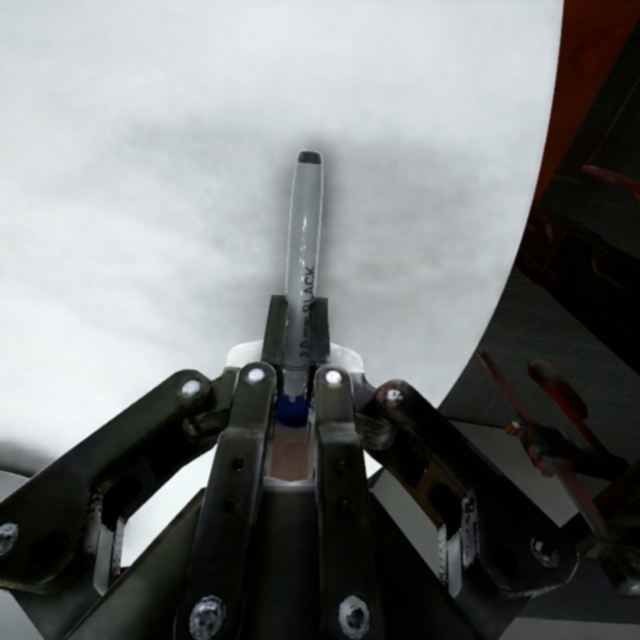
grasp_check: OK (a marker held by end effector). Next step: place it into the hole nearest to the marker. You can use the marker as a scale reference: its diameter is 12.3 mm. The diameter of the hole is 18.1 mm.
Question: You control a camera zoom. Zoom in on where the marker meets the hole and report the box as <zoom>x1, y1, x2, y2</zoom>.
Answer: <zoom>230, 320, 380, 470</zoom>
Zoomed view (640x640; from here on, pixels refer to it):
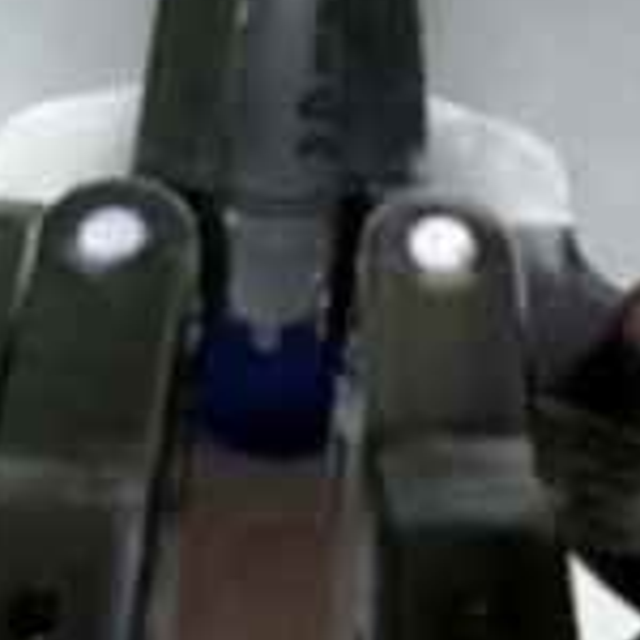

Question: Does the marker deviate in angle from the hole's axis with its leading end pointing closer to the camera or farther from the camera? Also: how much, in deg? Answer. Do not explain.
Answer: Closer, 11°

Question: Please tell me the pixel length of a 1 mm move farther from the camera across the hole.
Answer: 7.4

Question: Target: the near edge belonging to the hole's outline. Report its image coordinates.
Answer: (270, 457)

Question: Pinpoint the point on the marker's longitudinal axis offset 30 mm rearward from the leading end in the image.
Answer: (284, 97)

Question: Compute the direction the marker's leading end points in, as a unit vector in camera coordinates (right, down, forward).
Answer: [-0.09, 0.91, 0.40]

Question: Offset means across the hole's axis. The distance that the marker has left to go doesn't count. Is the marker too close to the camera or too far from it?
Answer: Too far

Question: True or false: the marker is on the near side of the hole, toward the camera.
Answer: False

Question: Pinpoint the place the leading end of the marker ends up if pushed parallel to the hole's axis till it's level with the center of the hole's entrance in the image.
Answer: (265, 361)

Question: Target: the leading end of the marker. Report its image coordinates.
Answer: (266, 349)

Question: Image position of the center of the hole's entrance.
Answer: (276, 387)

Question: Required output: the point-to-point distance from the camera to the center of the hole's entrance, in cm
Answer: 16.5 cm

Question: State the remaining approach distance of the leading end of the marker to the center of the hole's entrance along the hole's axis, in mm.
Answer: 2 mm

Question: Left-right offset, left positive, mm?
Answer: 1 mm
